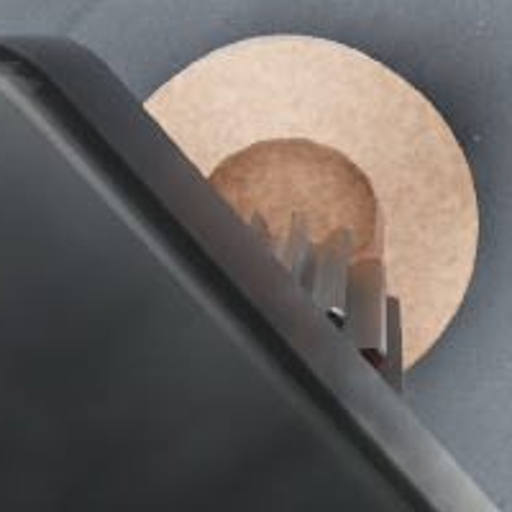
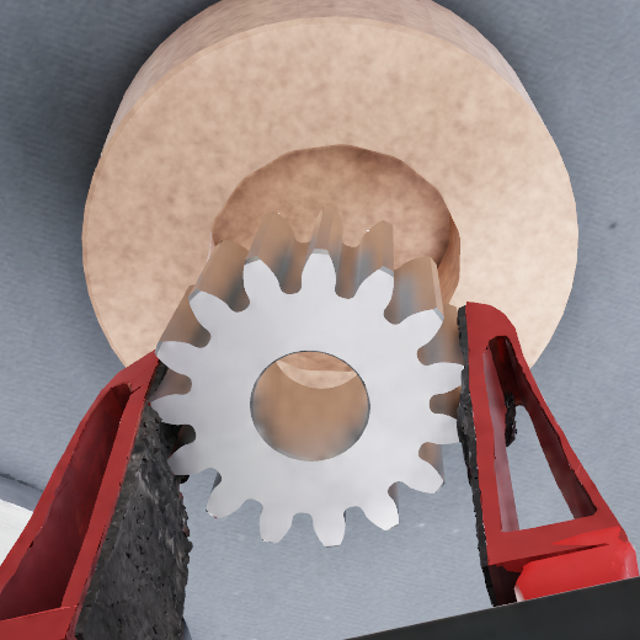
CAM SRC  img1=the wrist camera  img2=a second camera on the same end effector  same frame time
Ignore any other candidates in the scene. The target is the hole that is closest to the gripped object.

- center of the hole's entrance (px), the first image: [287, 234]
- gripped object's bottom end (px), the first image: [283, 312]
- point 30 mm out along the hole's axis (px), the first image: [289, 288]
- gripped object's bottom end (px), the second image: [320, 341]
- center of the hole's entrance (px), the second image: [335, 264]
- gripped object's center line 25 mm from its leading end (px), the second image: [310, 405]
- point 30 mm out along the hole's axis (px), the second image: [342, 352]
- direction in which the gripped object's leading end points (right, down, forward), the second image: [-0.03, -0.33, 0.94]
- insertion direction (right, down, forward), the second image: [-0.10, -0.50, 0.86]
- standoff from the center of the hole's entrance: 31.0 mm
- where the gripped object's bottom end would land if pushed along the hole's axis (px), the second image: [316, 251]
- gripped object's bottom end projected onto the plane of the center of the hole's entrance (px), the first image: [283, 252]
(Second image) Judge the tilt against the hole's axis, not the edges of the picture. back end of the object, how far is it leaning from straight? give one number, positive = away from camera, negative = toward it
-11°
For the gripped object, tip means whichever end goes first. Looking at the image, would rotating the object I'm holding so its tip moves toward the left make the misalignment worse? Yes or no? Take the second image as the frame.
No
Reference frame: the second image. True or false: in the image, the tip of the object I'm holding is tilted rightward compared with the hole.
True
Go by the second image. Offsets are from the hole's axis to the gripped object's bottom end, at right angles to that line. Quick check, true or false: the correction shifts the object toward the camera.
False
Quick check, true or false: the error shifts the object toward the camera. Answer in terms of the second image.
True
